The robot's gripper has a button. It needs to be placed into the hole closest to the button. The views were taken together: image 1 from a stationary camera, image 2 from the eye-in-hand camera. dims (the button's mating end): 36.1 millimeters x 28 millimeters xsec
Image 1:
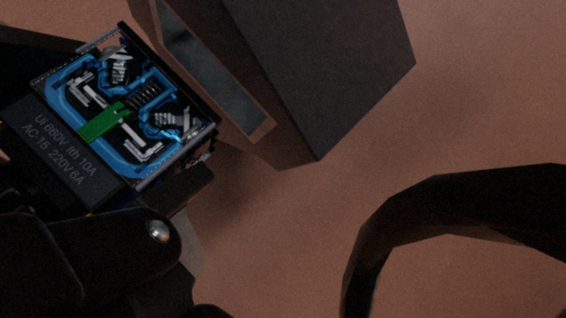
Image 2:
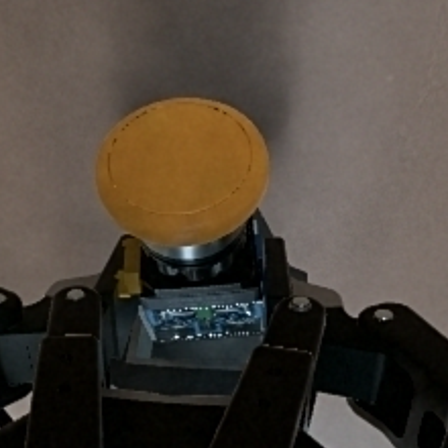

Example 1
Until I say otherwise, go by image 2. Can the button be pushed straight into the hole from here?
Not yet. Tilt the button's rear end 8 degrees away from the camera, pivoting on its leading end. Turn it 8 degrees clockwise, as seen from its rear end. Move the button 3 mm left. Then slide it straight in.

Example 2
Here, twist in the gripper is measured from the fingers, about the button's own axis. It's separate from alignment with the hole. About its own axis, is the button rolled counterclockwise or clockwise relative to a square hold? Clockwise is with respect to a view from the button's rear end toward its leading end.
counterclockwise
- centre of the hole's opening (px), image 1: (209, 77)
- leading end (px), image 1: (174, 94)
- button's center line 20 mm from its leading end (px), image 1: (116, 137)
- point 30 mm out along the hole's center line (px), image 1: (127, 145)
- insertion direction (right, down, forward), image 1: [0.70, -0.68, 0.24]
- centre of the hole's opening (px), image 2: (201, 319)
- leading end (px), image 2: (207, 301)
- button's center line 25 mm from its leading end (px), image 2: (200, 266)
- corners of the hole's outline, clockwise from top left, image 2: (149, 279), (261, 283), (259, 363), (135, 357)
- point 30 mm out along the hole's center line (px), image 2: (192, 270)
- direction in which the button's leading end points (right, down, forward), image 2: [0.01, 0.72, 0.69]
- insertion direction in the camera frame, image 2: [0.01, 0.82, 0.58]
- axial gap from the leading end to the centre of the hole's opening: 11 mm
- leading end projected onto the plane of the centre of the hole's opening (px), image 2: (209, 317)
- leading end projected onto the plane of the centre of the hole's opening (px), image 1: (202, 71)

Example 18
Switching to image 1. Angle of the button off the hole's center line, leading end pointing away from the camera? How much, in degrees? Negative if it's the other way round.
8

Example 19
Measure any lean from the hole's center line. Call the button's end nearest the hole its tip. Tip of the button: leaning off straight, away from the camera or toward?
Away
